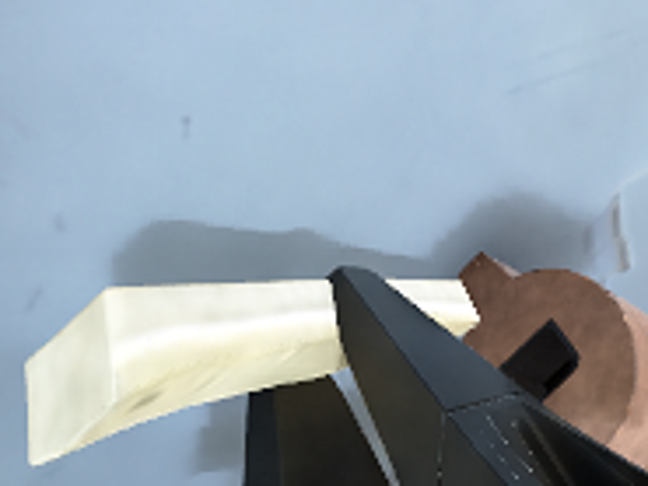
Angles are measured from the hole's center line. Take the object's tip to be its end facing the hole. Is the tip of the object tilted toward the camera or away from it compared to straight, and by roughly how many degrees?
Away from the camera, 17.2°
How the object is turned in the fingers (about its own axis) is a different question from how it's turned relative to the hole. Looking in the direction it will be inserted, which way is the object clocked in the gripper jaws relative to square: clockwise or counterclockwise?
Clockwise
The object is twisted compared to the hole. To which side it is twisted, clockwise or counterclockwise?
Clockwise
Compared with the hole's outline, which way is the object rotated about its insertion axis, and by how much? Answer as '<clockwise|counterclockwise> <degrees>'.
clockwise 11.7
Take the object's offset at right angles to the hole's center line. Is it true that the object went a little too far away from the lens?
Yes
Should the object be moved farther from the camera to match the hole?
No
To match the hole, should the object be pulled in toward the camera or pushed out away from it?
Pulled in
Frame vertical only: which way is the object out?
Toward the top
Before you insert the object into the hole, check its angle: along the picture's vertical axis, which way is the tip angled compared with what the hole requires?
Up
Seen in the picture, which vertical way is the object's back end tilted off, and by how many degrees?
Down, 12.7°
